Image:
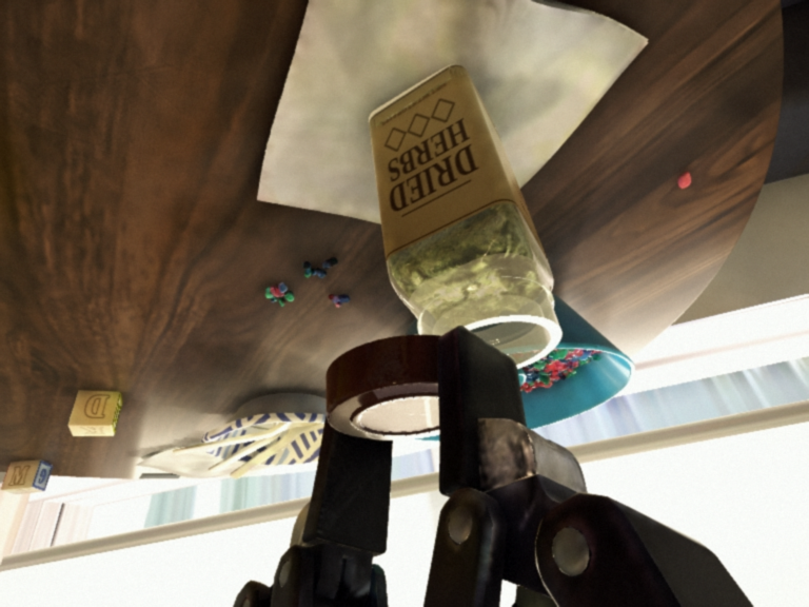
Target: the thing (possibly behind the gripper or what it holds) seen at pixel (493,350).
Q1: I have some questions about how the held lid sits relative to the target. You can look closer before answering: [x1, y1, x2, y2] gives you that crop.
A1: [250, 157, 700, 607]
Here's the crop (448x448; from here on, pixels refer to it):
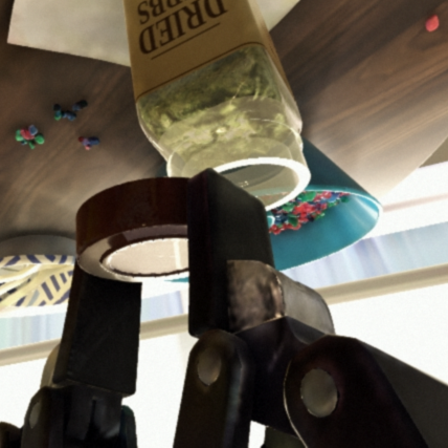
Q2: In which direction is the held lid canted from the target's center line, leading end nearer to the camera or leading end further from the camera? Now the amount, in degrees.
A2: 2° further
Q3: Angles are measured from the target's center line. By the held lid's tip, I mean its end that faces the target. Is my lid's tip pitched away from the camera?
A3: Yes.
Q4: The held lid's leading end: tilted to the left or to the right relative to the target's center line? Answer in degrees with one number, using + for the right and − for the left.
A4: +1
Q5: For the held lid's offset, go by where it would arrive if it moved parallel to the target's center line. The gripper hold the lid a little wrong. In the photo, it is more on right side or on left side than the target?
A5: Left side
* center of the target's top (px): x=241, y=192
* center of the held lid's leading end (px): x=156, y=215
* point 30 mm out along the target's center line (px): x=270, y=303
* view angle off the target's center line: 66°
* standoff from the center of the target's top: 2 mm
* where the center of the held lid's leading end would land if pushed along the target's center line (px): x=155, y=209
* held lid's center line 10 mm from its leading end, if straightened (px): x=160, y=249
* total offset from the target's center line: 25 mm
